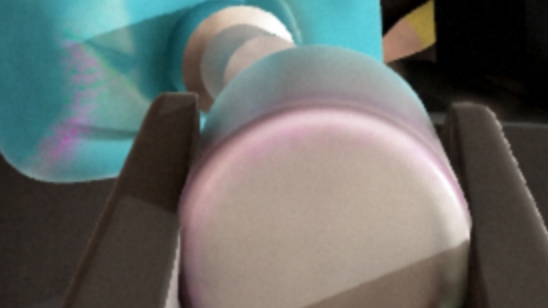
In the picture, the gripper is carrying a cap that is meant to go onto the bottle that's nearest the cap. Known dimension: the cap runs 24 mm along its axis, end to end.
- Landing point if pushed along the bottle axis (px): (239, 108)
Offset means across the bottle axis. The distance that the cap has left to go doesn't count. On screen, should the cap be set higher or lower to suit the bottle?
higher
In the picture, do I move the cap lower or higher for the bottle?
Move it higher in the picture.
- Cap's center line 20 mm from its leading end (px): (321, 239)
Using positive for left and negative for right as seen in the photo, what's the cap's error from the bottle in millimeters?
+3.3 mm
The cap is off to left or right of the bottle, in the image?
Left
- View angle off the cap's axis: 15.6°
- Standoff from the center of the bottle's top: 25.8 mm
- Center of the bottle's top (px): (268, 81)
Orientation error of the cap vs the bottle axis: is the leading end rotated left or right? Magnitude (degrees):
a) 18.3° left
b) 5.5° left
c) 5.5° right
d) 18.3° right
d
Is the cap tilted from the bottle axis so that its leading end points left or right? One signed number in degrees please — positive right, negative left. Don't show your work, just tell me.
18.3
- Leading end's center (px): (317, 163)
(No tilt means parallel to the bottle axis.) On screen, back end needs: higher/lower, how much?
Higher, 1.7°
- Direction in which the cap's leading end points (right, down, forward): [0.01, -0.09, 1.00]
